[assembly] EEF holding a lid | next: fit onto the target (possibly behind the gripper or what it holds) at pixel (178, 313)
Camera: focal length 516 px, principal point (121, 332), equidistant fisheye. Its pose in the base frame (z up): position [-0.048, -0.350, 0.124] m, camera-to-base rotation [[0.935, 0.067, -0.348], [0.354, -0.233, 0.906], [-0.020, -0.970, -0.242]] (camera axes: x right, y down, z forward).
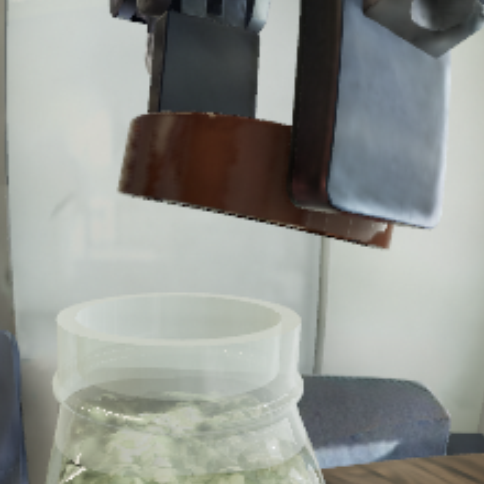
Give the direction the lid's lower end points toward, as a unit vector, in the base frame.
[-0.18, -0.05, -0.98]
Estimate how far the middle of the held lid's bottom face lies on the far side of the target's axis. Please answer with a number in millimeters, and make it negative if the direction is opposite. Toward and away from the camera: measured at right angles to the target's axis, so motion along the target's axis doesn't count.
6.5
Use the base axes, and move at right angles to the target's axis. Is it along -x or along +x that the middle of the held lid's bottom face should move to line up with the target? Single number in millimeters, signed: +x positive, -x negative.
-10.4
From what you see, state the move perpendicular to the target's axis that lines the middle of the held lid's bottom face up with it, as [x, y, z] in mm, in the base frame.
[-10.4, -8.5, 0.0]
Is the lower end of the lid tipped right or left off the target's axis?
Left
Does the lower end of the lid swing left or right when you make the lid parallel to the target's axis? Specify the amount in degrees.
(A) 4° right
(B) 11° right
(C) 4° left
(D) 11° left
B
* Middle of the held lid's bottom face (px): (253, 220)
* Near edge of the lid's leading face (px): (267, 222)
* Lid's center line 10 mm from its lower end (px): (264, 160)
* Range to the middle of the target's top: 8.0 cm
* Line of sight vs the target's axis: 78°
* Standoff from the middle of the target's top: 14.2 mm
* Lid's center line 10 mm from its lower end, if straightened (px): (253, 158)
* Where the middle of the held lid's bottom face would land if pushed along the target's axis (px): (252, 306)
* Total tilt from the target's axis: 11°
